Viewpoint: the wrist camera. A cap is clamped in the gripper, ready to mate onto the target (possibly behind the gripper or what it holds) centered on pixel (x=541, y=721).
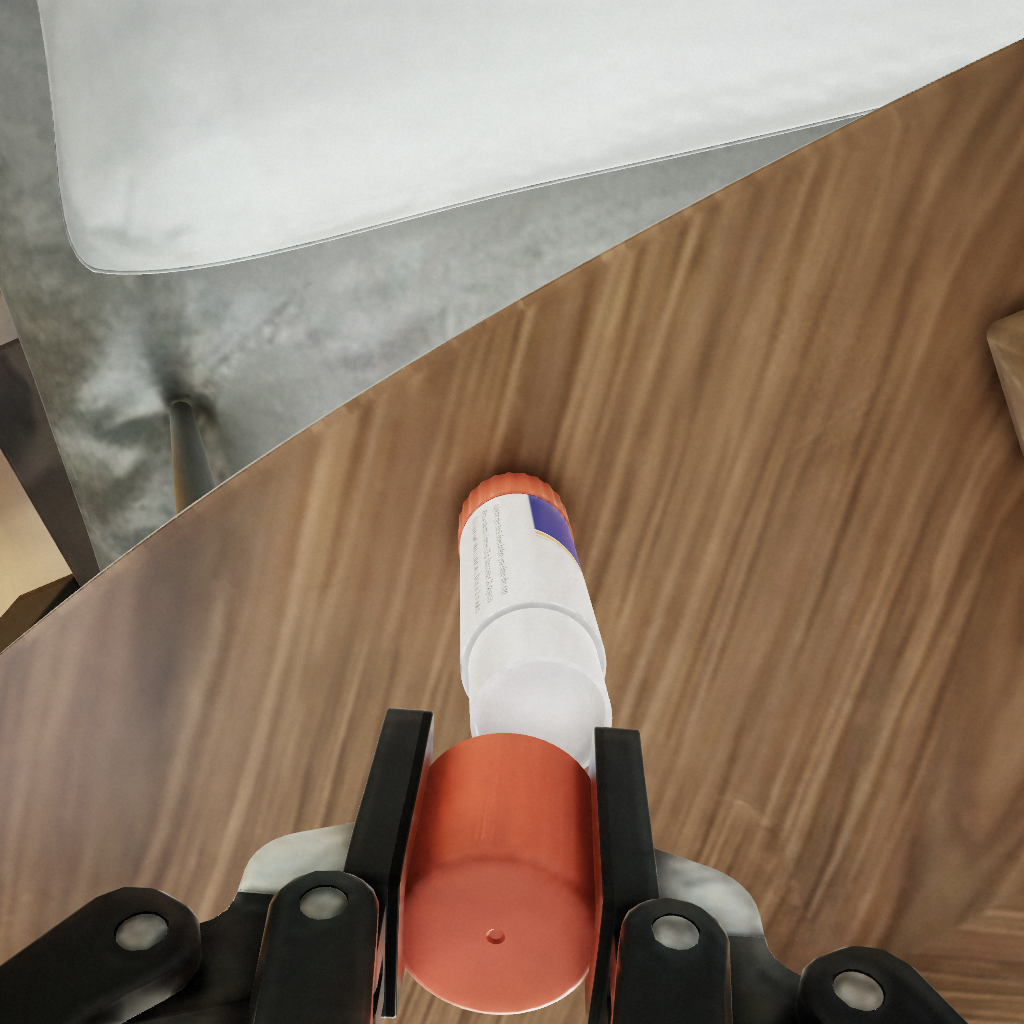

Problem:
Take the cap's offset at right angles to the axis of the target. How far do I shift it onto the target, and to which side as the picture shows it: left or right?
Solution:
7 mm to the right
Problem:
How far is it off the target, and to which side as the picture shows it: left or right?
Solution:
7 mm to the left
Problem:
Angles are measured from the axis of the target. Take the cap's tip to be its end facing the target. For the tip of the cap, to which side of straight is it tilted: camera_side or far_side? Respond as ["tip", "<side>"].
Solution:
["tip", "camera_side"]
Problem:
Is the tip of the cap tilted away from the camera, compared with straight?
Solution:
No
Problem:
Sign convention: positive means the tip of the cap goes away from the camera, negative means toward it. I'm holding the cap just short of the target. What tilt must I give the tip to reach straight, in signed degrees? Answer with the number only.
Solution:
2
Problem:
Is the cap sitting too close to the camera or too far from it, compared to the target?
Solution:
Too far
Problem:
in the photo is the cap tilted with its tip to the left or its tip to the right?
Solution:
right
